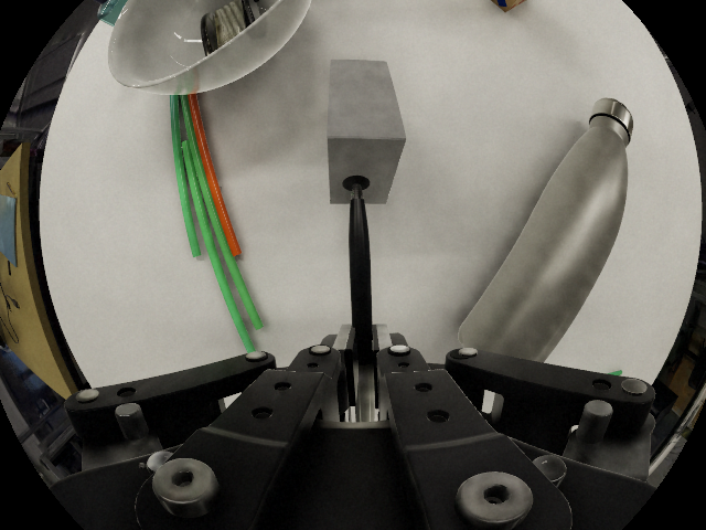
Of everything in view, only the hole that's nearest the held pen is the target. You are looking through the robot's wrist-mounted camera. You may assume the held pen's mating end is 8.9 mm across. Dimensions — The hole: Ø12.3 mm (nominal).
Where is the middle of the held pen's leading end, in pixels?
(356, 184)

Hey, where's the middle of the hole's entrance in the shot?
(356, 183)

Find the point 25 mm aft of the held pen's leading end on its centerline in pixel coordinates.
(359, 243)

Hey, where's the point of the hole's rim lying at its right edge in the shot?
(370, 183)

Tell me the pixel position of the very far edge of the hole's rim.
(356, 191)

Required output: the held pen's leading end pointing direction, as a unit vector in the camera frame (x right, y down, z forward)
[-0.04, -1.00, -0.06]

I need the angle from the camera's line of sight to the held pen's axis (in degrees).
76

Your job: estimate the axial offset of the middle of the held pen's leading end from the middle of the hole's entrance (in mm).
3.2

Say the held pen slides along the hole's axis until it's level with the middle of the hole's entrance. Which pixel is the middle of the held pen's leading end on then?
(356, 178)

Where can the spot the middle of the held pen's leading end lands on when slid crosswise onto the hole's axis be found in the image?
(356, 189)

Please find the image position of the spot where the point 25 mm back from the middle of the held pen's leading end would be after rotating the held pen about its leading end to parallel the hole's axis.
(359, 238)

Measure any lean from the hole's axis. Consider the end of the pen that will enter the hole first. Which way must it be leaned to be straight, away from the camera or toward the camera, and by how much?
Away from the camera, 21°

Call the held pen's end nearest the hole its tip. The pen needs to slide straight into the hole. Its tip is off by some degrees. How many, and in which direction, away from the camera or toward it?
21 degrees, toward the camera.

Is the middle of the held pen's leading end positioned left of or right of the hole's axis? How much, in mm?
0.2 mm right

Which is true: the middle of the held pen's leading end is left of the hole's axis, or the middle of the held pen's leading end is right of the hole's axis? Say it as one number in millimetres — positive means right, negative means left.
0.2

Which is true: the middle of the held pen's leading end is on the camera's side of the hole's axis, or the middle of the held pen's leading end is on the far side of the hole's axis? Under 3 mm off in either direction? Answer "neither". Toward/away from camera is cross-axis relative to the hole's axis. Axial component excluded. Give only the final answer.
camera's side

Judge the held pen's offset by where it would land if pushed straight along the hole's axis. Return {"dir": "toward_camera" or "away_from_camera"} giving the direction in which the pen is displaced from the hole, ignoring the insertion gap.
{"dir": "toward_camera"}
